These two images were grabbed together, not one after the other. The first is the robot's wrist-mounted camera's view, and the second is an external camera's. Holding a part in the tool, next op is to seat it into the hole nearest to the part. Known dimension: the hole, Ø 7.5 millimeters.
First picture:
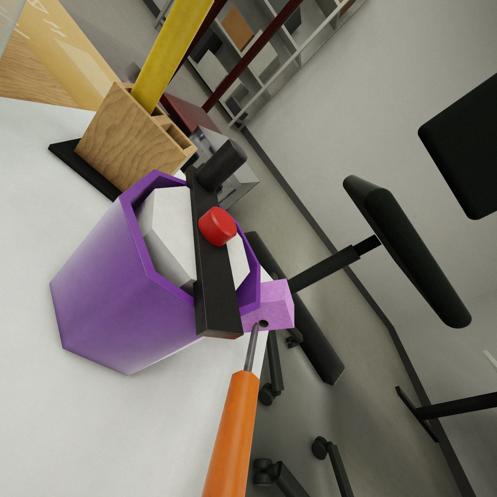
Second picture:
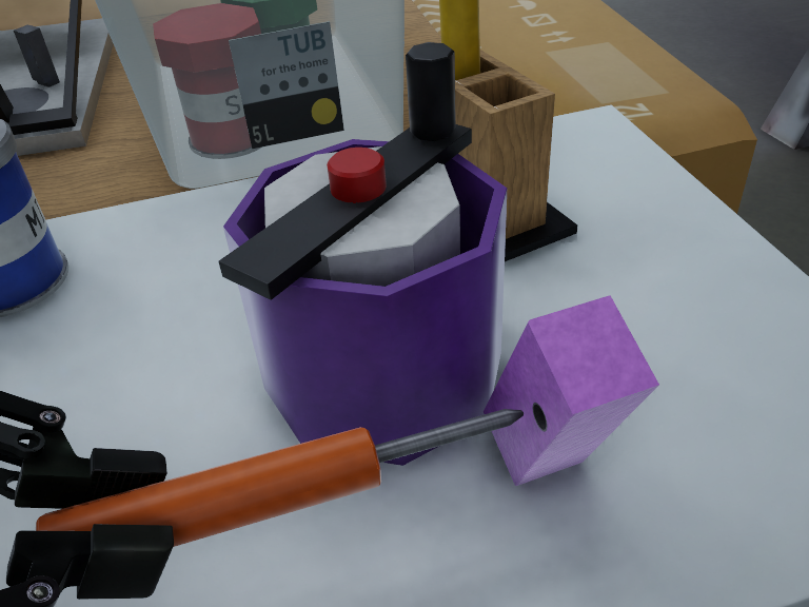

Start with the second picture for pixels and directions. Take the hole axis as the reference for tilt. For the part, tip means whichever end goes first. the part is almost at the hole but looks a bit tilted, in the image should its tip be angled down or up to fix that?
its tip should be angled up.
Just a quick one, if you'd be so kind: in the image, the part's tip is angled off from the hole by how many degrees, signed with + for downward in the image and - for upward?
+2.6°
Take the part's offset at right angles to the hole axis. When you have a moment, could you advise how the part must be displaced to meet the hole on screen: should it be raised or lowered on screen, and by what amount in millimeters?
Lowered, 3 mm
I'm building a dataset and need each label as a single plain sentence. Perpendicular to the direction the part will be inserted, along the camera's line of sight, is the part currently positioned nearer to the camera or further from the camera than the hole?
It is positioned further from the camera.
